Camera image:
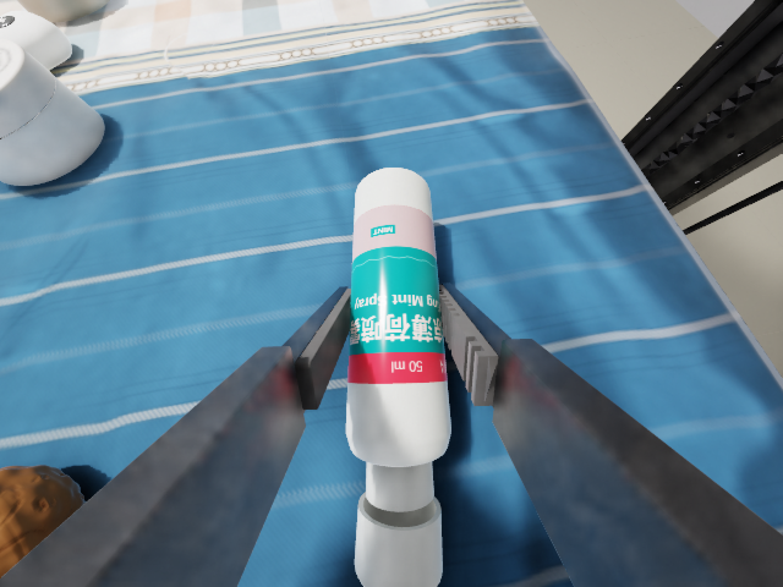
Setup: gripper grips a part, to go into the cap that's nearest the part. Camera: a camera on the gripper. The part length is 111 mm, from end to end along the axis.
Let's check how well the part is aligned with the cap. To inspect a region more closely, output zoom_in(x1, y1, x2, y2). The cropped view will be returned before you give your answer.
zoom_in(210, 237, 560, 587)
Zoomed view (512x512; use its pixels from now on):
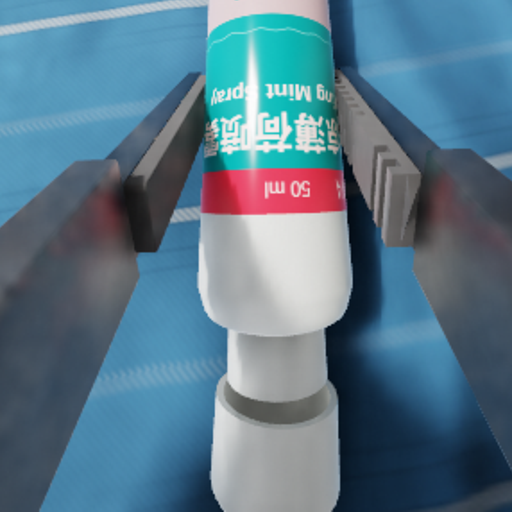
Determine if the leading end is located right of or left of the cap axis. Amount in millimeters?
right, 0.1 mm
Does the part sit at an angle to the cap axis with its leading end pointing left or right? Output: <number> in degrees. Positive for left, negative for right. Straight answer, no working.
-3
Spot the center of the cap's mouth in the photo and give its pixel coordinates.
(276, 389)
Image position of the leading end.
(277, 373)
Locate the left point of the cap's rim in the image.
(223, 385)
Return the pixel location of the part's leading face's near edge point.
(276, 402)
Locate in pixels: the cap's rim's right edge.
(330, 392)
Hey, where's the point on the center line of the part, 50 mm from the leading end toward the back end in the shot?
(271, 133)
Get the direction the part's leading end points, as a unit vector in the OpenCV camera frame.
[0.02, 0.95, -0.32]
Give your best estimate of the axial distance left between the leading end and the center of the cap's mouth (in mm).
2.7 mm
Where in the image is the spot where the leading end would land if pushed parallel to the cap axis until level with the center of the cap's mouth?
(276, 388)
